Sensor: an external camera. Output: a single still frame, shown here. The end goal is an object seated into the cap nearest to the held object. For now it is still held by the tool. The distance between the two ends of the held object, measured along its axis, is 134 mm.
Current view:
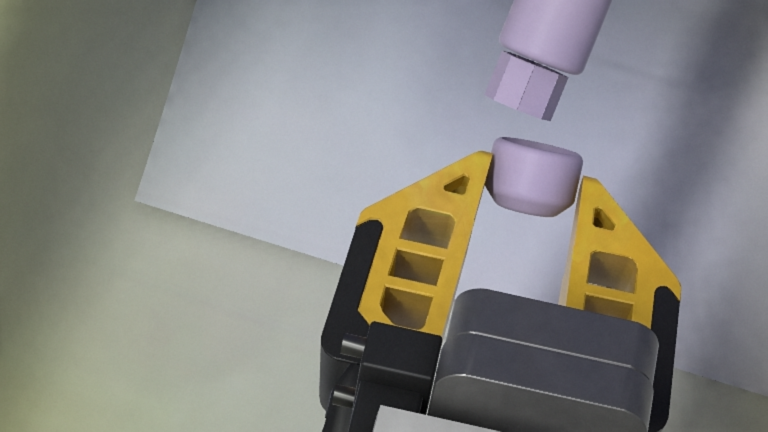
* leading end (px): (517, 108)
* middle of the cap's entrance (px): (539, 146)
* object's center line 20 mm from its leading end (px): (549, 29)
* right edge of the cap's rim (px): (578, 154)
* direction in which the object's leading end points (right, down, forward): [-0.37, 0.92, 0.12]
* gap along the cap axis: 7.0 mm
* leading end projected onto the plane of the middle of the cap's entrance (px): (511, 137)
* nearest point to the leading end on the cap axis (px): (546, 116)
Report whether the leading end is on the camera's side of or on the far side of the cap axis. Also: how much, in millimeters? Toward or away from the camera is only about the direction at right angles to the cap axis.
Can't tell exactly from this view: somewhere between 5.0 mm to the far side and 17.0 mm to the far side. I'd look again from closer, or from another side.
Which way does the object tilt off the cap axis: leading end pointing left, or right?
left
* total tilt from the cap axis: 10°
